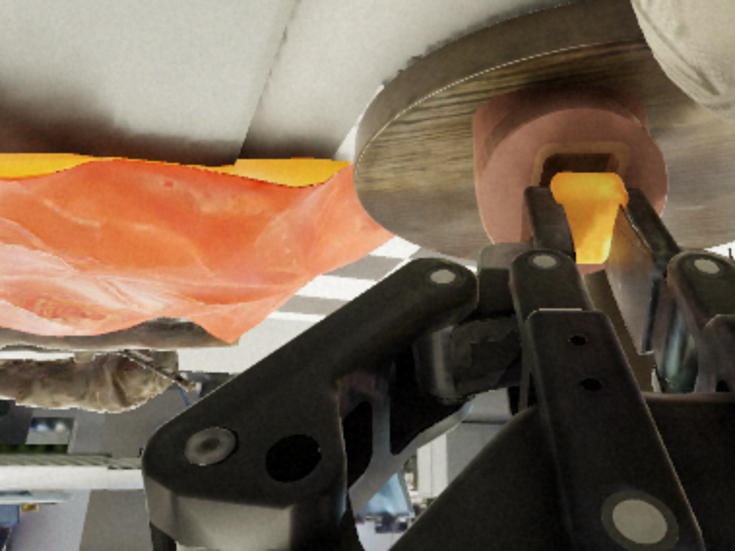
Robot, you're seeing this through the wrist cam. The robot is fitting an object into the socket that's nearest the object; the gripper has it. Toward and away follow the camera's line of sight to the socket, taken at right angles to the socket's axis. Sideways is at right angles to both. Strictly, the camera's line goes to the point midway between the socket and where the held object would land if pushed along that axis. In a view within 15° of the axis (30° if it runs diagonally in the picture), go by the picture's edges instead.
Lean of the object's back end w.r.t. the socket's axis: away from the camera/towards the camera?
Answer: Away

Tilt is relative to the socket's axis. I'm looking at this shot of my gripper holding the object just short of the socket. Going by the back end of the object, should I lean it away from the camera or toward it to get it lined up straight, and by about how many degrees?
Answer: Toward the camera, 8°

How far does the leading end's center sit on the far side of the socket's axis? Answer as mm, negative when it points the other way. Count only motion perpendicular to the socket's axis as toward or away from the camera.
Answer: -0.1

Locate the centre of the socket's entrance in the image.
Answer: [574, 196]

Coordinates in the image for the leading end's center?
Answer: [577, 203]

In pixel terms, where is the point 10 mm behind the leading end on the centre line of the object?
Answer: [583, 229]

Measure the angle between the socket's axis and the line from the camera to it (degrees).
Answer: 30

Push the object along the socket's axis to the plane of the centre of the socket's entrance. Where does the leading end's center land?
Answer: [574, 196]
